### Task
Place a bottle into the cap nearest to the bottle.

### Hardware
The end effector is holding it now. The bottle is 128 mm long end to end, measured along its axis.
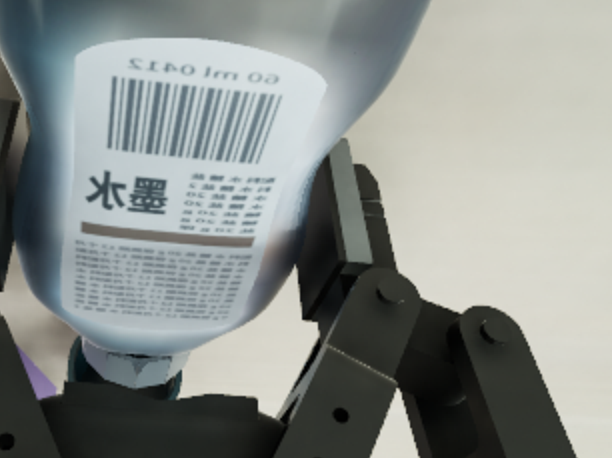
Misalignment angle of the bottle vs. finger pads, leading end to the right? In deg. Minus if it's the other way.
-1
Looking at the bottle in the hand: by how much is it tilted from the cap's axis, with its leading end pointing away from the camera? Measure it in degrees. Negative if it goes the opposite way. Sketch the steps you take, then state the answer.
If it were straight, the bottle would be seen about 31° from end-on
It's seen about 30° from end-on
Its back end leans 31 - 30 = 1° nearer to the camera, so its leading end points further from the camera
So: 1
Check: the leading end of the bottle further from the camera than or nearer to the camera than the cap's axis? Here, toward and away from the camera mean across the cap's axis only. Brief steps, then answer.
Leading end at (136, 336), cap at (125, 367)
Gap along the axis ≈ 24.1 mm
Pushed straight in, it lands at (130, 372)
Its miss has a component of 4.3 px nearer to the camera
Scale that way ≈ 2.6 px/mm
Offset = 4.3 / 2.6 = 1.7 mm
So: Nearer
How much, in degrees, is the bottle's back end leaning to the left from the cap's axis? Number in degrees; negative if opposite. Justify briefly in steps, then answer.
Leading end at (136, 336)
50 mm back along its center line: (156, 233)
If it were straight, that would be at (152, 229)
The difference has a component of 4.1 px to the right
At about 4.16 px/mm, that's 4.1 / 4.16 = 1.0 mm
Its back end leans asin(1.0 / 50) = 1° that way, so its leading end points to the left
So: -1
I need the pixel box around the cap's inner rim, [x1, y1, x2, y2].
[74, 325, 175, 414]
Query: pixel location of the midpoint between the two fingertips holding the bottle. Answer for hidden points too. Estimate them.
(166, 150)
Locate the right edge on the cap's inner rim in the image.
(175, 374)
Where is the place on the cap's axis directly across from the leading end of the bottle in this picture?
(130, 331)
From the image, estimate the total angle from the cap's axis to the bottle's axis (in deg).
2
